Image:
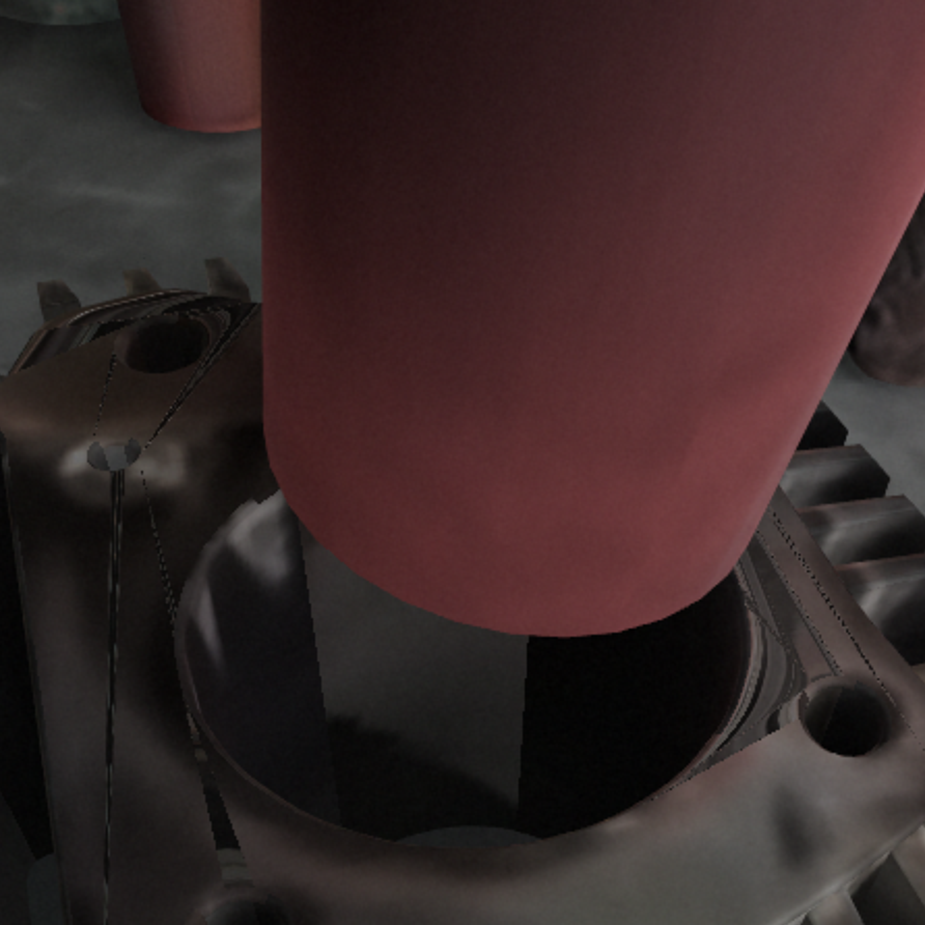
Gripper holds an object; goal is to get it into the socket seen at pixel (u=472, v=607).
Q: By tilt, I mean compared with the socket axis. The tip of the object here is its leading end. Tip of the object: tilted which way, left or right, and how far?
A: 8° to the left
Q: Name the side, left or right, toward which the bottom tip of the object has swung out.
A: left
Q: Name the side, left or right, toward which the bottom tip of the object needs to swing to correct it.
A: right
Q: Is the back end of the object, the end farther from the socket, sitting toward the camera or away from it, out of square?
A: Toward the camera
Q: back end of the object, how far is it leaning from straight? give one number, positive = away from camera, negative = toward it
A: -4°
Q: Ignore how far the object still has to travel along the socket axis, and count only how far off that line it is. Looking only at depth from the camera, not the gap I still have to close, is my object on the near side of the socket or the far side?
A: It's on the far side.
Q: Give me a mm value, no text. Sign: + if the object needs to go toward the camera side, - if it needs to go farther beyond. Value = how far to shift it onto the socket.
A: 16.5
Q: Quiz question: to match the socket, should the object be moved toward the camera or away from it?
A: Toward it
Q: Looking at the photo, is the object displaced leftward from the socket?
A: No
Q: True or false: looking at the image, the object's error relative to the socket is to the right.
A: True
